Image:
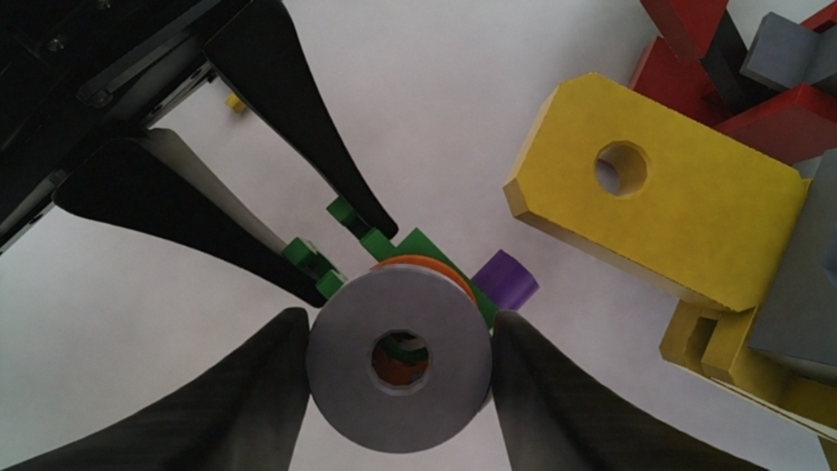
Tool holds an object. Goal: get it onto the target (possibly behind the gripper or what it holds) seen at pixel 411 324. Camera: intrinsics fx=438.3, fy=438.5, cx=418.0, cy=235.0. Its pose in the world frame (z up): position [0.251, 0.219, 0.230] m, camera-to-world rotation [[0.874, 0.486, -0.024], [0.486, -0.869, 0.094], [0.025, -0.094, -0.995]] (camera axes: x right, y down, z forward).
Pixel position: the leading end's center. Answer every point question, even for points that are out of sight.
(400, 349)

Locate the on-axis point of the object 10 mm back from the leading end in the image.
(399, 362)

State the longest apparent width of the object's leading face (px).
174 px

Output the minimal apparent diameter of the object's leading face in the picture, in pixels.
170 px

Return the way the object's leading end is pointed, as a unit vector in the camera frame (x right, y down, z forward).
[-0.02, -0.05, 1.00]

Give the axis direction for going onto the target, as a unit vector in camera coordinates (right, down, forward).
[-0.02, 0.09, 1.00]

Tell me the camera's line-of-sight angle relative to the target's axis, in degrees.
6°

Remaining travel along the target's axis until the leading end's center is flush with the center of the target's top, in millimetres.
Unclear from nearly end-on: roughly 0 to 7 mm. A side view would settle it.

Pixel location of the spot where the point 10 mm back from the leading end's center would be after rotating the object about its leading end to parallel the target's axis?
(400, 356)

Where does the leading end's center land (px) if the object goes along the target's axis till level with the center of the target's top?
(400, 346)

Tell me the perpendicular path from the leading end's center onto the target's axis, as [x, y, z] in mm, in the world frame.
[-0.5, 6.7, 0.0]

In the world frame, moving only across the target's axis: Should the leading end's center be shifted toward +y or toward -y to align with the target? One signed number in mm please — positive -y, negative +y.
-6.7

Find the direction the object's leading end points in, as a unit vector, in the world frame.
[-0.07, 0.12, -0.99]

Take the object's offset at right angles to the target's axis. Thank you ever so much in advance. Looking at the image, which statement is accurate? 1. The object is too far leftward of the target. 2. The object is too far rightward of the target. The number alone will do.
1

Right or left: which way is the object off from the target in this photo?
It's off to the left.

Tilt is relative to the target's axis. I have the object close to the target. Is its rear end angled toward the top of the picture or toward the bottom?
Bottom

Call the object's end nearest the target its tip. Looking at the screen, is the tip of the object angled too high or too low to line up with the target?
Too high

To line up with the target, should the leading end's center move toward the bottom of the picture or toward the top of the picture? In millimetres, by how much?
up, 6.1 mm

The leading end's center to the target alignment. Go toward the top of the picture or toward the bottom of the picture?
up
